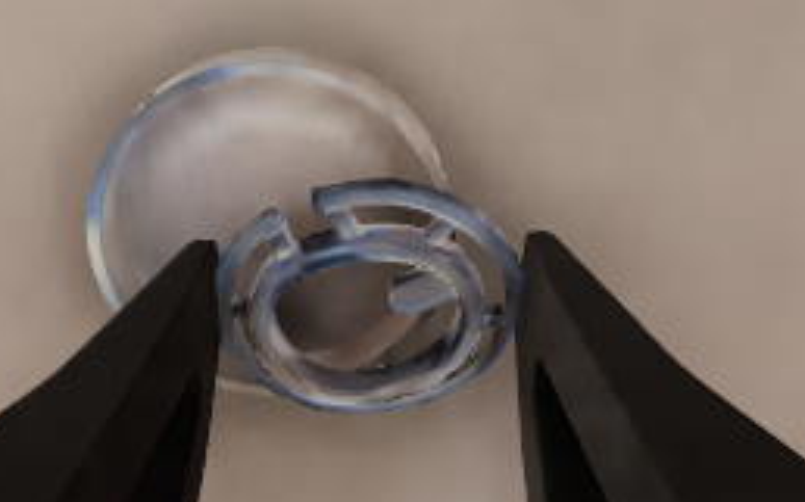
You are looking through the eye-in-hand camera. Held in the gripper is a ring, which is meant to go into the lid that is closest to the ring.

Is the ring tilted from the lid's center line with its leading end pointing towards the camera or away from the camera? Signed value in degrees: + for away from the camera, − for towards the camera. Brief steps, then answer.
If it were straight, the ring would be seen about 30° from end-on
It's seen about 46° from end-on
Its tail end leans 46 - 30 = 16° away from the camera, so its leading end points towards the camera
Answer: -16
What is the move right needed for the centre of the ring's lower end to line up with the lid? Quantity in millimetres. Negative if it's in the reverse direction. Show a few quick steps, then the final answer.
Leading end at [363, 298], lid at [272, 239]
Gap along the axis ≈ 7.2 mm
Pushed straight in, it lands at [363, 270]
Its miss has a component of 94.9 px right
Scale that way ≈ 7.68 px/mm
Offset = 94.9 / 7.68 = 12.4 mm
Answer: -12.4
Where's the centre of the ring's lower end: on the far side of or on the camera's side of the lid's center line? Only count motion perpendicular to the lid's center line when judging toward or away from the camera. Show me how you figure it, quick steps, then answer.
Leading end at [363, 298], lid at [272, 239]
Gap along the axis ≈ 7.2 mm
Pushed straight in, it lands at [363, 270]
Its miss has a component of 19.3 px away from the camera
Scale that way ≈ 6.87 px/mm
Offset = 19.3 / 6.87 = 2.8 mm
Answer: Far side
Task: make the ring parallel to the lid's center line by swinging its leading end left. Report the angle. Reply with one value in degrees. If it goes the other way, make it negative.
-2
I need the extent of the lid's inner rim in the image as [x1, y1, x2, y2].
[98, 75, 443, 386]
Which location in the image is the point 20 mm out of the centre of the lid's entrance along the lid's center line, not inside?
[252, 321]
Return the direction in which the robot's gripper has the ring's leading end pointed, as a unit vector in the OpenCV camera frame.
[-0.01, -0.58, 0.82]
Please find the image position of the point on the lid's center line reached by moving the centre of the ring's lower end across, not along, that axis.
[265, 266]
